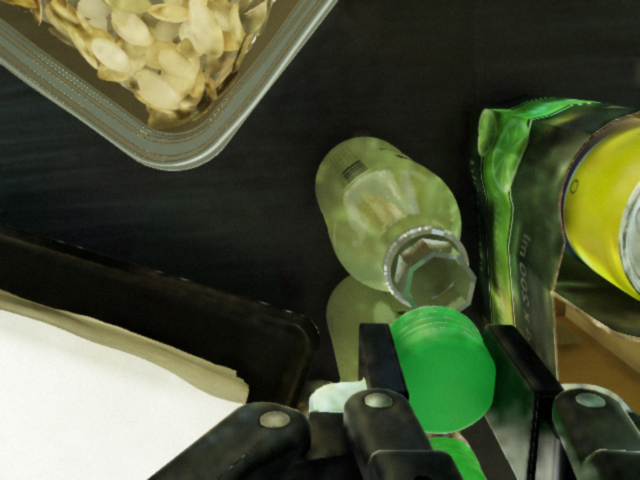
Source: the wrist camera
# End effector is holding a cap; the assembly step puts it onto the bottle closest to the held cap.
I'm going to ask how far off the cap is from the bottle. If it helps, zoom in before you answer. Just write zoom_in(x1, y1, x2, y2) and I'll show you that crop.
zoom_in(290, 210, 560, 480)
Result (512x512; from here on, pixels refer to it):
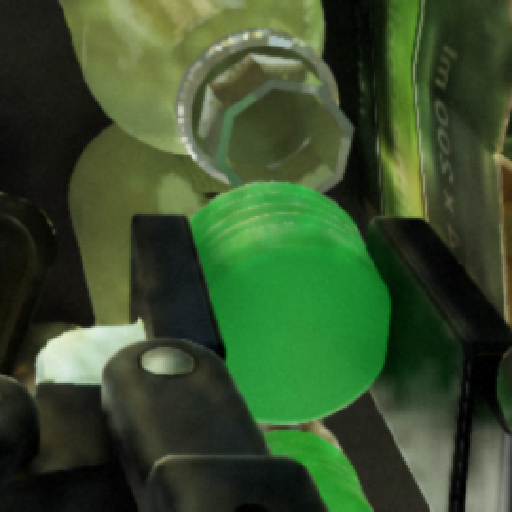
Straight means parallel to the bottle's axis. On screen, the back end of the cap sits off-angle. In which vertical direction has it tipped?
Down
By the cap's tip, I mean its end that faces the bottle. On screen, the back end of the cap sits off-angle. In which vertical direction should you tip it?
Up
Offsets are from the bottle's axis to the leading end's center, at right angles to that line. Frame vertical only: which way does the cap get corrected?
Toward the top
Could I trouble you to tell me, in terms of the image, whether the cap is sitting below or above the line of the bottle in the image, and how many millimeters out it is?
Below, 9.8 mm
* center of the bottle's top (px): [284, 145]
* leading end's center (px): [264, 267]
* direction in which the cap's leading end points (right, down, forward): [-0.02, -0.30, 0.95]
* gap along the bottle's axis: 20.5 mm
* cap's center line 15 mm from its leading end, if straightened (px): [292, 317]
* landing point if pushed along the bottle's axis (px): [233, 210]
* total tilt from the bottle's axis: 4°
